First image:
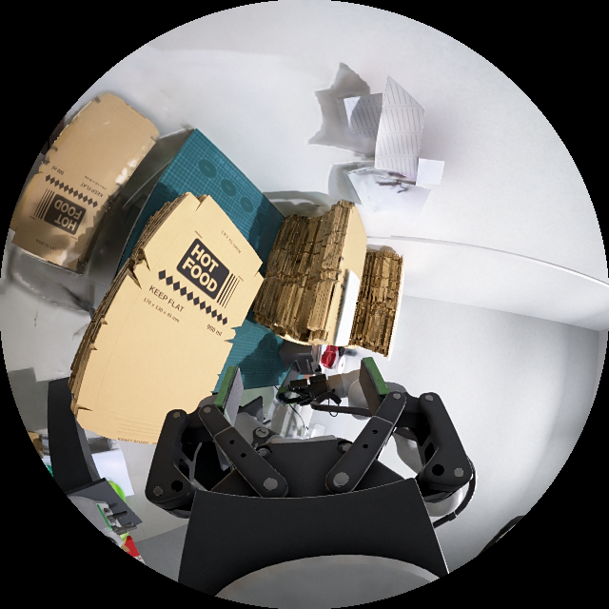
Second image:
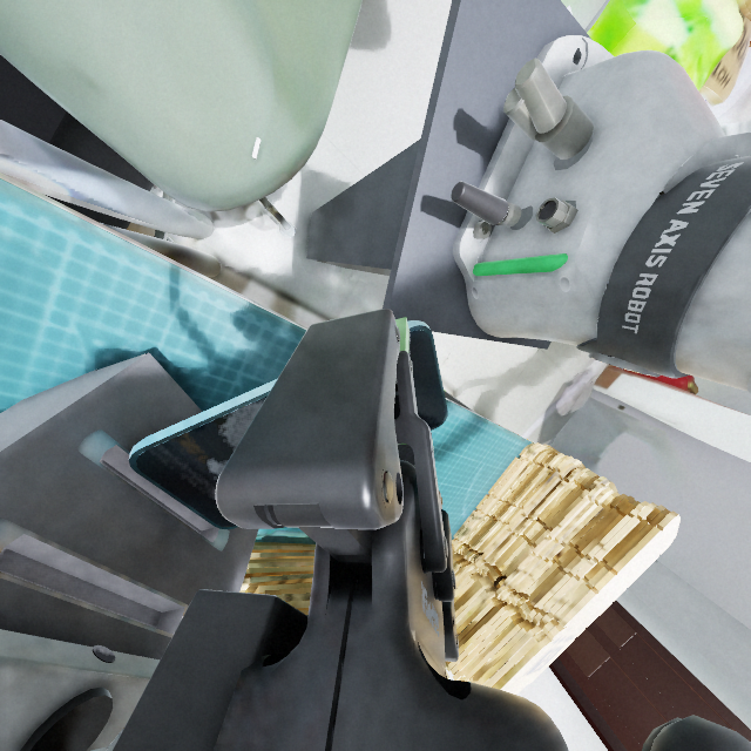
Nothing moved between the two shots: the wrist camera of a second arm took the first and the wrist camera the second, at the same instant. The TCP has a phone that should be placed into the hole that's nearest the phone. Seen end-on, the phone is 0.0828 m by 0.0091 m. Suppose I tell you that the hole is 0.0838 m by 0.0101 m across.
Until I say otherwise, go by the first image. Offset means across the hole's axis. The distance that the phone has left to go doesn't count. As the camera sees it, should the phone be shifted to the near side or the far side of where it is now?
the far side

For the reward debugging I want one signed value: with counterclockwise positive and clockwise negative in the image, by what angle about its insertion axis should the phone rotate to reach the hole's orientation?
-2°

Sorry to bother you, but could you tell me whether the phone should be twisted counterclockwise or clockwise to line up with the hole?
Clockwise

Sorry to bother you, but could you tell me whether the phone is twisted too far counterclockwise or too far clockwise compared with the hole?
Counterclockwise

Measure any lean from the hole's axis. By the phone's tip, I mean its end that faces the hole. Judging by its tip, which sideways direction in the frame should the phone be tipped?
Left

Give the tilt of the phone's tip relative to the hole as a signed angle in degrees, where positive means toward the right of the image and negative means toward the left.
+13°

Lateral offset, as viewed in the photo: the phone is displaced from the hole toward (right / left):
Left

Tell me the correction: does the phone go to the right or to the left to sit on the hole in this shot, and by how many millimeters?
To the right, 3.4 millimeters

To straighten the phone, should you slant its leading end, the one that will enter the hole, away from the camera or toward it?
away

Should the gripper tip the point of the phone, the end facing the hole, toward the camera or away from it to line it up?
Away from it

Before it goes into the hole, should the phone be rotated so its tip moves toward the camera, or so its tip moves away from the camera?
It should be rotated so its tip moves away from the camera.
